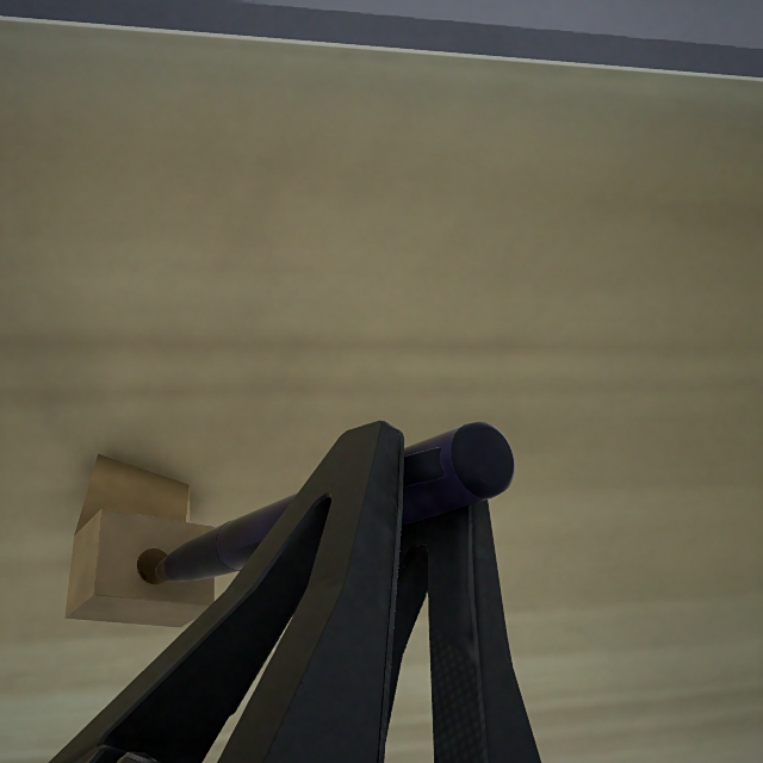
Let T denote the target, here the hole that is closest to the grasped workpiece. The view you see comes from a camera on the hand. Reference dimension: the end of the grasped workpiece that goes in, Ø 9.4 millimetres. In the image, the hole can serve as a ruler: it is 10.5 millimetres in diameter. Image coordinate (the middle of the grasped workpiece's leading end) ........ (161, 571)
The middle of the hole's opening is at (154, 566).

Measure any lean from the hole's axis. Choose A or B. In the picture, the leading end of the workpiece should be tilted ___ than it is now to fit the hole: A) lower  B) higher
A

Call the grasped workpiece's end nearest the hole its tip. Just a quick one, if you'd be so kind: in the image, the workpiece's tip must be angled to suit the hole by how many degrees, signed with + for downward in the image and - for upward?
+10°

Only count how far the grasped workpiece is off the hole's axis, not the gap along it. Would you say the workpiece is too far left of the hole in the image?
No

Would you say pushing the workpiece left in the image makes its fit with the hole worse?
No

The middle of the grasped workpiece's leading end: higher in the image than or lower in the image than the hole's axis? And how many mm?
1.3 mm lower

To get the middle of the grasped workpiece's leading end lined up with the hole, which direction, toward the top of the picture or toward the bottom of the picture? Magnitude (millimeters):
1.3 mm up
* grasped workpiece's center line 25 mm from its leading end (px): (199, 558)
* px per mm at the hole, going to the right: 3.4
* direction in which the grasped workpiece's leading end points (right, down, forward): [-0.60, 0.32, 0.73]
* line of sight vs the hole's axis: 29°

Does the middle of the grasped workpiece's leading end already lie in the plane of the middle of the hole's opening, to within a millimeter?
yes
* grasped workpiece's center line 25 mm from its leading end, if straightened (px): (201, 542)
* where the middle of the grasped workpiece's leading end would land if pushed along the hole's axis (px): (160, 572)
